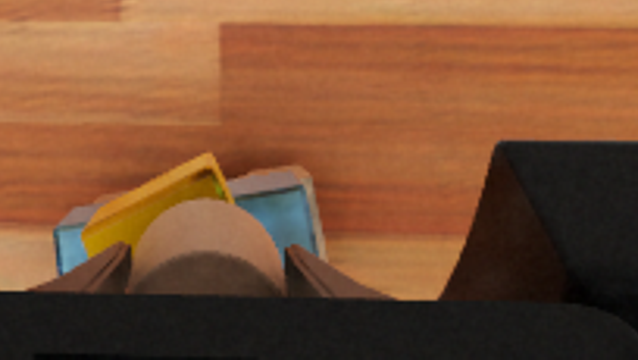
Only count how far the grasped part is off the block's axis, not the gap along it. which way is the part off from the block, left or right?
right
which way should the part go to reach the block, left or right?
left
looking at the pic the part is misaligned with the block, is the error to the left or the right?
to the right
